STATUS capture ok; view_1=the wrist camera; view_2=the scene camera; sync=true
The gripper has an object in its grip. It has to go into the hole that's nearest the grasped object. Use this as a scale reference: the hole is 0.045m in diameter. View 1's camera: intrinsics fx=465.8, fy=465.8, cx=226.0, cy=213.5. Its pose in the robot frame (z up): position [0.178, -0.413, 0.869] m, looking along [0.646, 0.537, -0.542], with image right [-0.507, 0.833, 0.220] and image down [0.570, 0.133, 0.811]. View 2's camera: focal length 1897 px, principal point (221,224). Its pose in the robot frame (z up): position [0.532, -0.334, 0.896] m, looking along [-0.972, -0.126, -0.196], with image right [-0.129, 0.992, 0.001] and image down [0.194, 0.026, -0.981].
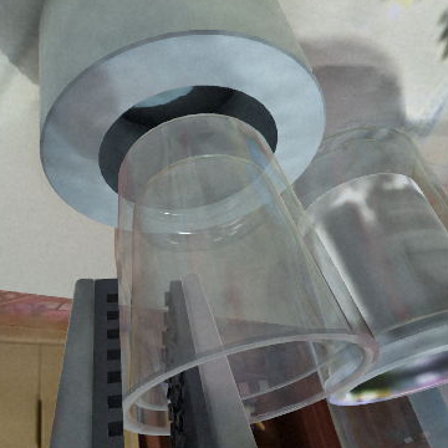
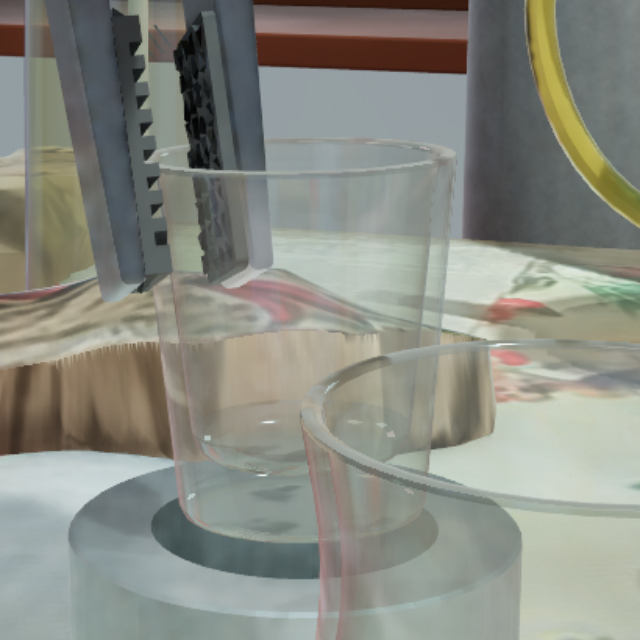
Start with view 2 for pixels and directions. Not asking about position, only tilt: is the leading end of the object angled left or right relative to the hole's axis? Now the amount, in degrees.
1 deg right
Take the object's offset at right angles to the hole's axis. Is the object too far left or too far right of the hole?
right
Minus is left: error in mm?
1.2 mm
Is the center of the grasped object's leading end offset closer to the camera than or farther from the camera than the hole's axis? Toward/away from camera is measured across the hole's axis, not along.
Closer
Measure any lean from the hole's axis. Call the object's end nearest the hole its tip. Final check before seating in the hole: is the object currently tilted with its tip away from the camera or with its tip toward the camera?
It is tilted with its tip 3° toward the camera.
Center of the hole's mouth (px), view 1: (191,156)
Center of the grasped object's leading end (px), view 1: (195,170)
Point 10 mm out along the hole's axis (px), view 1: (198,187)
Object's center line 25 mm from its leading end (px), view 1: (216,252)
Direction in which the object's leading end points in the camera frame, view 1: [-0.22, -0.78, 0.59]
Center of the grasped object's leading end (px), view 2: (302,509)
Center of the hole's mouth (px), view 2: (294,524)
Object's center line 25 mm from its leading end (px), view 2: (299,352)
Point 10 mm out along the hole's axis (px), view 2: (294,463)
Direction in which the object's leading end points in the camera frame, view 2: [0.02, 0.99, 0.15]
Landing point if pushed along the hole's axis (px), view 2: (302,528)
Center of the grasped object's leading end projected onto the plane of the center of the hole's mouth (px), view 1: (193,161)
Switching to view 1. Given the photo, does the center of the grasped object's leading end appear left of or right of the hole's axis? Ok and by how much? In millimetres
0.3 mm right
